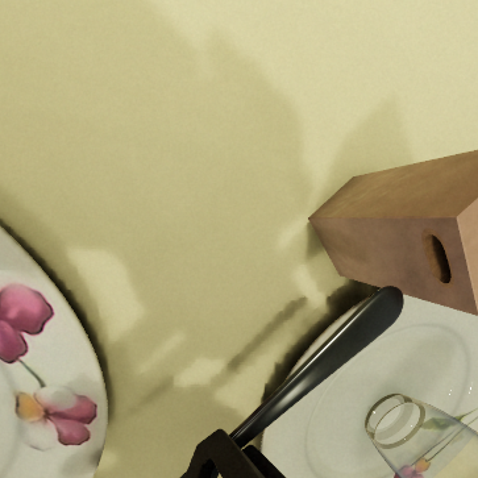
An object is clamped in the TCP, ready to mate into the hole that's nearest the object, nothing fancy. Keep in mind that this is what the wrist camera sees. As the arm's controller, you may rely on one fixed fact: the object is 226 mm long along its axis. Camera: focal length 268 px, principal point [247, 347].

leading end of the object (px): [401, 293]
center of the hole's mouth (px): [438, 260]
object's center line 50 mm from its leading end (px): [318, 368]
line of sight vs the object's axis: 61 degrees
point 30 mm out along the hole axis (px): [380, 311]
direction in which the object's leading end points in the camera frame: [0.74, -0.67, 0.00]
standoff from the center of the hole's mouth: 1.3 cm
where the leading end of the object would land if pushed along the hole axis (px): [423, 273]
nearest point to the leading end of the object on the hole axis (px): [413, 282]
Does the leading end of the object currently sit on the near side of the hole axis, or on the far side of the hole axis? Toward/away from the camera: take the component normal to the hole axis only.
far side
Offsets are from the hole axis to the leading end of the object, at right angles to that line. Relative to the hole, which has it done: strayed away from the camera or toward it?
away
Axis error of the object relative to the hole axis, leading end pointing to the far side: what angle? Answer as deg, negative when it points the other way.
+3
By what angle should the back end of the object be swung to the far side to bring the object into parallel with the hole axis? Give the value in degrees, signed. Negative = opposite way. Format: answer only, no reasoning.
+3
